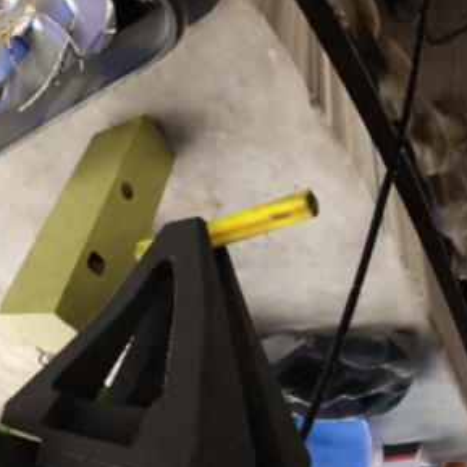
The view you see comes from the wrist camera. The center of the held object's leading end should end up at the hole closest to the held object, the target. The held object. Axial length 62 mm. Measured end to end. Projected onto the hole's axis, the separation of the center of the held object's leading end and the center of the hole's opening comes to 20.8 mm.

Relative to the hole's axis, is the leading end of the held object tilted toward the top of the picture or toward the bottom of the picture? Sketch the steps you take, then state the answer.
Leading end at (141, 254)
50 mm back along its center line: (277, 214)
If it were straight, that would be at (280, 225)
The difference has a component of 11.1 px toward the top of the picture
At about 3.53 px/mm, that's 11.1 / 3.53 = 3.1 mm
Its back end leans asin(3.1 / 50) = 4° that way, so its leading end points toward the bottom of the picture
Final answer: Down

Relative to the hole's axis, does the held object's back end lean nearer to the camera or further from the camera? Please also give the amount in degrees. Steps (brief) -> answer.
Leading end at (141, 254)
50 mm back along its center line: (277, 214)
If it were straight, that would be at (280, 225)
The difference has a component of 0.8 px nearer to the camera
At about 1.27 px/mm, that's 0.8 / 1.27 = 0.6 mm
Its back end leans asin(0.6 / 50) = 1° that way, so its leading end points further from the camera
Final answer: 1 deg nearer

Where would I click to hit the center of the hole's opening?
(96, 263)

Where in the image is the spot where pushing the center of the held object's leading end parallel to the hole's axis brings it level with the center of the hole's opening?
(96, 262)
